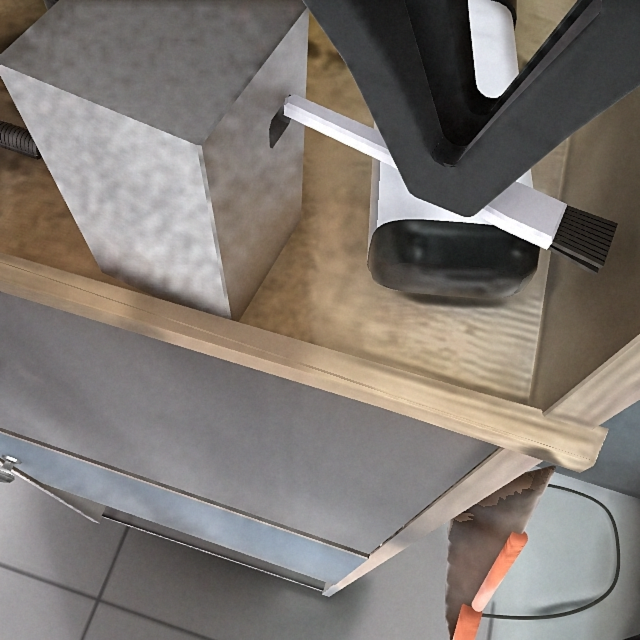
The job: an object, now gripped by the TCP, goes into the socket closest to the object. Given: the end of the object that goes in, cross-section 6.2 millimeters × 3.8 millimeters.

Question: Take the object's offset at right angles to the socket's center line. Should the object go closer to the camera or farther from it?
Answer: Farther
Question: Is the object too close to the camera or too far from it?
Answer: Too close
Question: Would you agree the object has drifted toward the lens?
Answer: Yes
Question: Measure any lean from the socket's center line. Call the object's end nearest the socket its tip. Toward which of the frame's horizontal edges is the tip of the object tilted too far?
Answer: Toward the top edge
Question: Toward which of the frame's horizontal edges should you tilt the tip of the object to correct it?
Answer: Toward the bottom edge
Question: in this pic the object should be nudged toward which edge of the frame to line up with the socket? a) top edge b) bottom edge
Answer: b
